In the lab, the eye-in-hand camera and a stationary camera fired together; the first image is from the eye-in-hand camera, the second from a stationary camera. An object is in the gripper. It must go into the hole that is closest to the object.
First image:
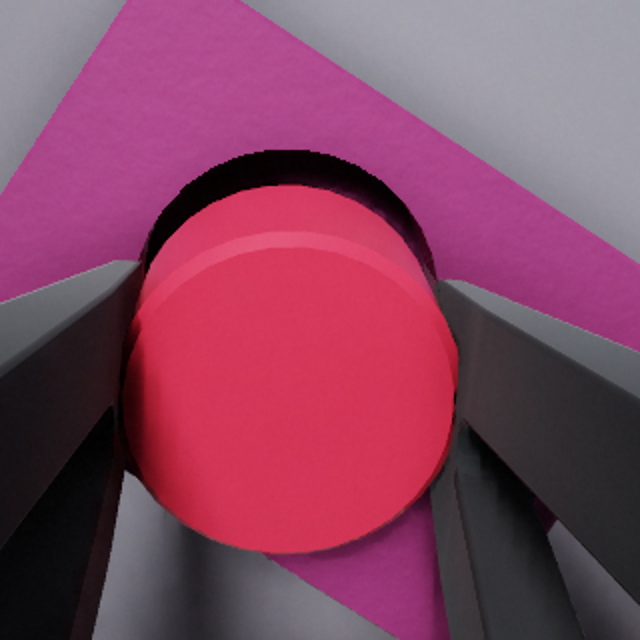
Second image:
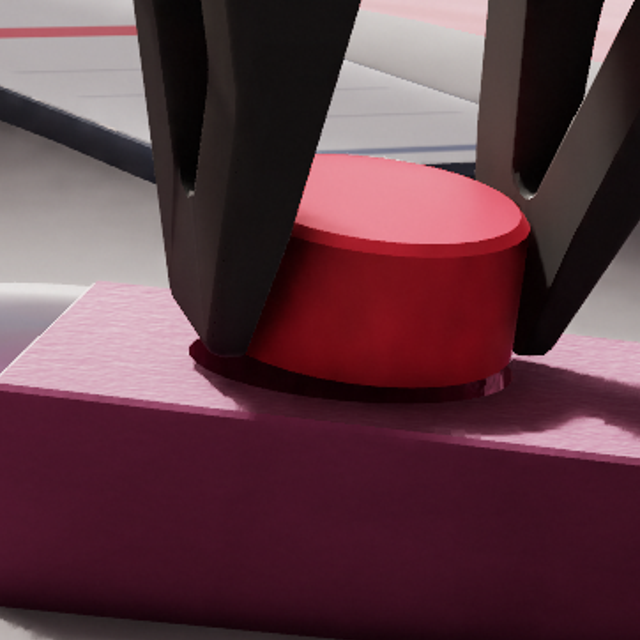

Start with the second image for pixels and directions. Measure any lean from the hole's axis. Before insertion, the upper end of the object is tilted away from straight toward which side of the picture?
Right

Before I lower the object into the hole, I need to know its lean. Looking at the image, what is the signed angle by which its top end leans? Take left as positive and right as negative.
-3°

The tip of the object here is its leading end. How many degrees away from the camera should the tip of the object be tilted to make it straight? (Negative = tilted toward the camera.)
-5°

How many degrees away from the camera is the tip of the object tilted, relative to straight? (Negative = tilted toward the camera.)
5°

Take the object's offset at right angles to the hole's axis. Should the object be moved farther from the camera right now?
Yes
